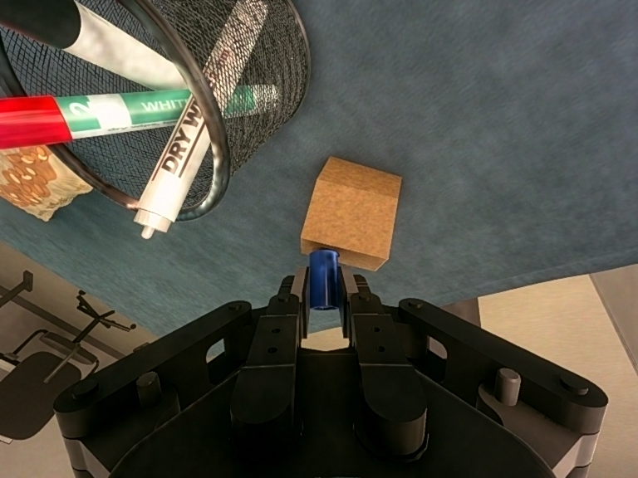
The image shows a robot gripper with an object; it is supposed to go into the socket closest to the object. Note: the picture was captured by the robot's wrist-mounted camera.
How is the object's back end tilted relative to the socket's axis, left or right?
right

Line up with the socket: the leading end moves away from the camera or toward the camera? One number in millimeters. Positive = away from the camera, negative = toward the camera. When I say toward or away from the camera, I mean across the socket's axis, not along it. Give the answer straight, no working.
9.1

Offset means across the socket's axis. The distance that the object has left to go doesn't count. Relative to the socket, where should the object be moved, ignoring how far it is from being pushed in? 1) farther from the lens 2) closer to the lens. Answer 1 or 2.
1
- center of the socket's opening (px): [325, 252]
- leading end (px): [323, 254]
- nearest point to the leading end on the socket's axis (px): [324, 259]
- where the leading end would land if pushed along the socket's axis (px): [324, 247]
